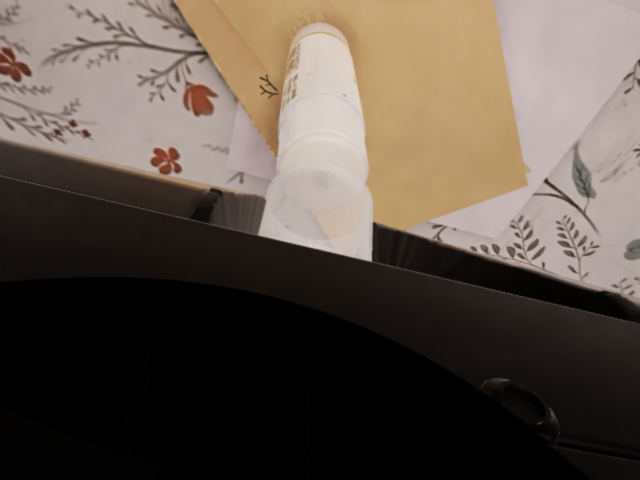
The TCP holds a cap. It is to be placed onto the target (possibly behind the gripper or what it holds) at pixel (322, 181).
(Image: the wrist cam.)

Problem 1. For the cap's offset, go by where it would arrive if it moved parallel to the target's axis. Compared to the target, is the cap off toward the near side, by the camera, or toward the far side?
Toward the far side, 3.7 mm.

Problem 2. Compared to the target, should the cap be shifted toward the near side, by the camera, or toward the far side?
Toward the near side, 3.7 mm.

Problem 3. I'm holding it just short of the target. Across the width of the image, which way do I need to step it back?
To the right.

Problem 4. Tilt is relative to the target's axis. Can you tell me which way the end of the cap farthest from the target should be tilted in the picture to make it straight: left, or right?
Right

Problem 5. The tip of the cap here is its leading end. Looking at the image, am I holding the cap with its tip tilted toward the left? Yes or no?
No

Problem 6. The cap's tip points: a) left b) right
b

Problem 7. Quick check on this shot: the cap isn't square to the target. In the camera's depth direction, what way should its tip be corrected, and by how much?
Away from the camera, 4°

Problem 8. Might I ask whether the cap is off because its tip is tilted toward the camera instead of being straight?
Yes
